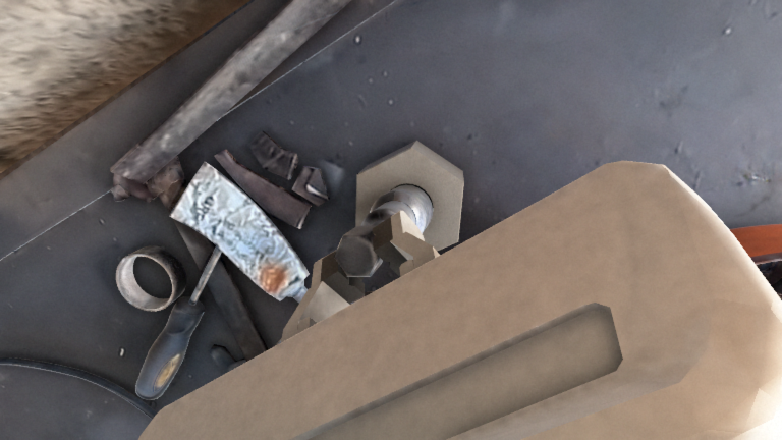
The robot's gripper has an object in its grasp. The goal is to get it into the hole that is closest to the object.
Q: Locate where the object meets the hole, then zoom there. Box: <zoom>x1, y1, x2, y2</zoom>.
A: <zoom>320, 150, 500, 330</zoom>
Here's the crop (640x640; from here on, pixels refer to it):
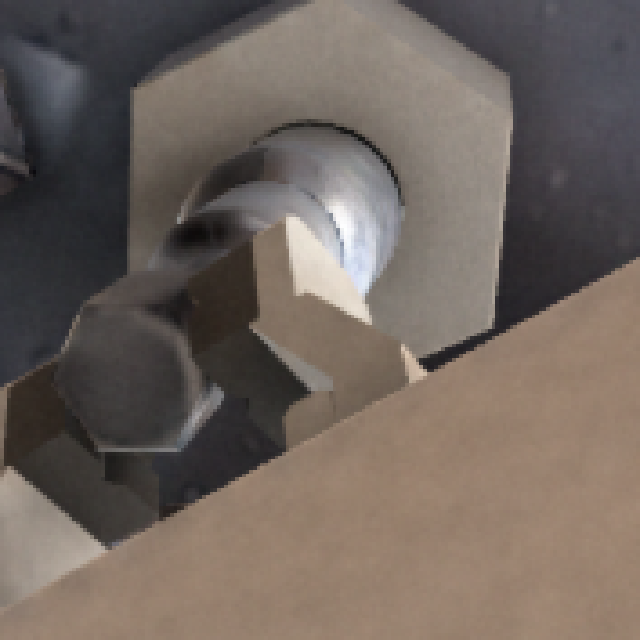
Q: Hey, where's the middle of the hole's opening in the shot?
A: (312, 209)
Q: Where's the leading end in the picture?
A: (312, 214)
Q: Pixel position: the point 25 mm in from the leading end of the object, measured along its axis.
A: (284, 240)
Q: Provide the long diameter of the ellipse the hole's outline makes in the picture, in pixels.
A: 182 px
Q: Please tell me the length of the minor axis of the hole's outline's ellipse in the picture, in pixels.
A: 173 px
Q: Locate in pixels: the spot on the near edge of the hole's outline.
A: (344, 126)
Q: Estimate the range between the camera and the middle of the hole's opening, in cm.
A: 28.2 cm
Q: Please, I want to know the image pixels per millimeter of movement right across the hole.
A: 5.5
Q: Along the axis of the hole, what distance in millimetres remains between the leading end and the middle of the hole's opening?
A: 3 mm
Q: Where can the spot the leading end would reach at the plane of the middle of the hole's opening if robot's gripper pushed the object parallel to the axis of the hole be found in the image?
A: (314, 210)
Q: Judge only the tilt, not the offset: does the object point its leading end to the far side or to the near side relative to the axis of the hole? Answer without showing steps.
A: Far side
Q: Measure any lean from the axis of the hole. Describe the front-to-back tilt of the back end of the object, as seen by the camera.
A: Leaning toward the camera
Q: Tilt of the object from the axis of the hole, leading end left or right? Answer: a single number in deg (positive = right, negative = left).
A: 7
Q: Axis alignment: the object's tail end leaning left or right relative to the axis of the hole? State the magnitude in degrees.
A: Left, 7°
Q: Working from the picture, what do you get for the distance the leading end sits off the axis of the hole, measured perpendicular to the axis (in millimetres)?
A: 0 mm
